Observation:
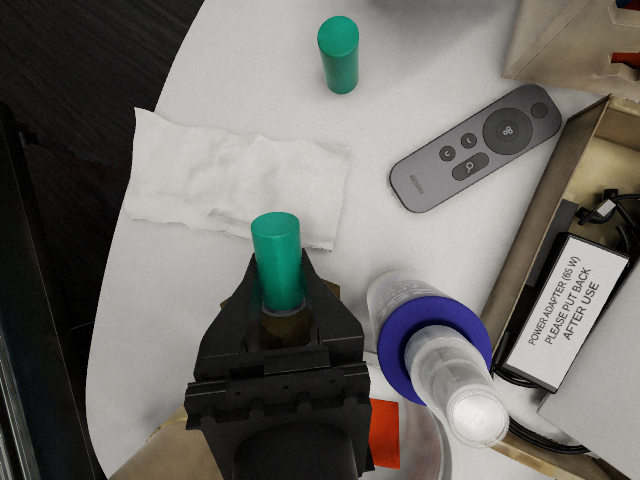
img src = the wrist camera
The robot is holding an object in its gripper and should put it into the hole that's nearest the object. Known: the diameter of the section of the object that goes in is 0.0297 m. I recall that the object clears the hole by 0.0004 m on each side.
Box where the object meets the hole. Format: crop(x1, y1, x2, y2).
crop(210, 170, 350, 310)
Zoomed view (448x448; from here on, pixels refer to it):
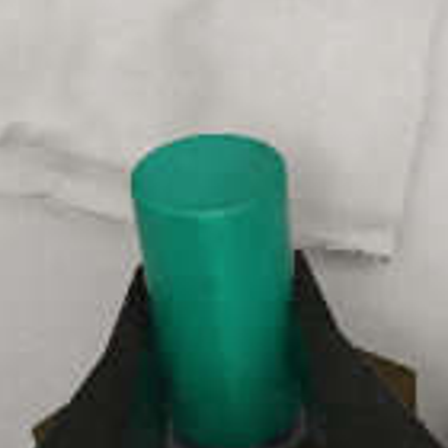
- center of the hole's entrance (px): [236, 414]
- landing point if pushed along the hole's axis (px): [237, 415]
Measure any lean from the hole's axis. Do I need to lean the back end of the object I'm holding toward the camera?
No.
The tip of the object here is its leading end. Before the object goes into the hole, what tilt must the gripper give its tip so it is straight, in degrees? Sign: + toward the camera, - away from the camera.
+5°
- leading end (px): [235, 402]
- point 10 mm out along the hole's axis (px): [231, 378]
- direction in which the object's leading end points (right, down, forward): [0.03, 0.83, 0.56]
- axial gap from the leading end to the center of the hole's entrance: 4 mm
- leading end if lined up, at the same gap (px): [235, 401]
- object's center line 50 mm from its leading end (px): [212, 213]
